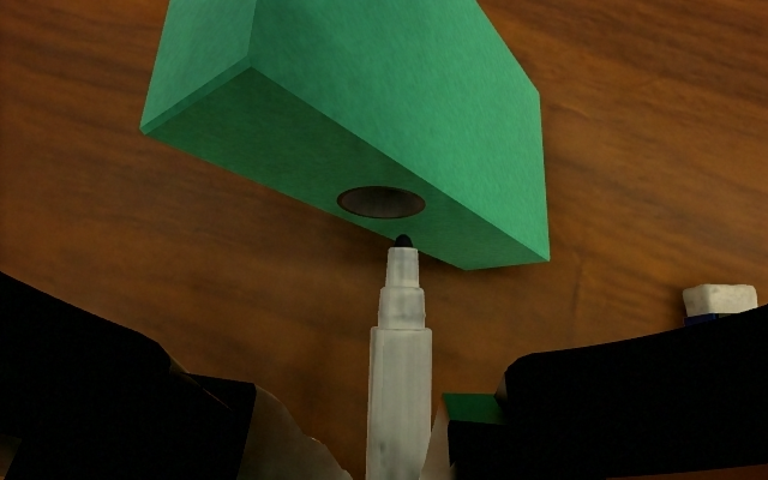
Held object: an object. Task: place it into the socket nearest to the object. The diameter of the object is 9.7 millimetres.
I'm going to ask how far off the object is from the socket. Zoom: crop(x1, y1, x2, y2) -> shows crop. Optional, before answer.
crop(290, 110, 660, 480)
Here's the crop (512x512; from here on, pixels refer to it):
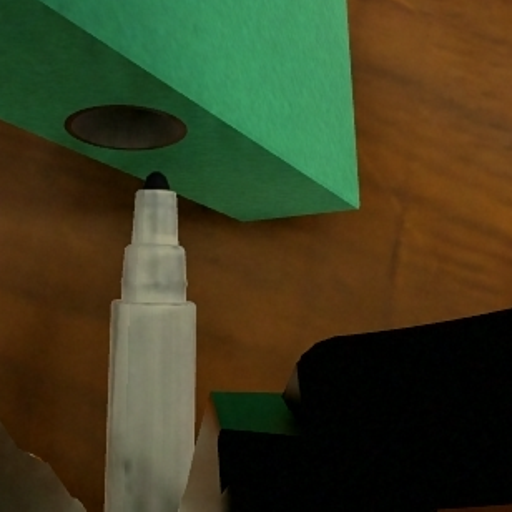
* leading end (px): (156, 172)
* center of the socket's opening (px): (125, 129)
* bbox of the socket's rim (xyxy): [71, 108, 179, 148]
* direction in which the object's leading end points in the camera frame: [0.03, -0.99, 0.15]
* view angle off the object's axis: 80.8°
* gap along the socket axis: 3.9 mm
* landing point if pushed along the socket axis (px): (157, 141)
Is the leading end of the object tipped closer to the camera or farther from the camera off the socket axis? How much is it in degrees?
closer, 8.3°
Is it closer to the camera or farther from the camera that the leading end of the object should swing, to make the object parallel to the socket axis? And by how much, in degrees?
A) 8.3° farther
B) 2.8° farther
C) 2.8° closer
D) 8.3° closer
A
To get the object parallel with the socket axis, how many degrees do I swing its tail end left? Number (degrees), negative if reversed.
0.9
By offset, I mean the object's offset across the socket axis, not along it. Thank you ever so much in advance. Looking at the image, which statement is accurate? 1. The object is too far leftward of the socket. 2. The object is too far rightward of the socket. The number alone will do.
2
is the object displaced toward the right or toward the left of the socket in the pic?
toward the right
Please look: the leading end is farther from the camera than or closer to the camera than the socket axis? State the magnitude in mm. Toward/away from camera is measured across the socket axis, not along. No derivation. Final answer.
farther, 3.3 mm
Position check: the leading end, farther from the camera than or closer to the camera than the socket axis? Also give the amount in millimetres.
farther, 3.3 mm
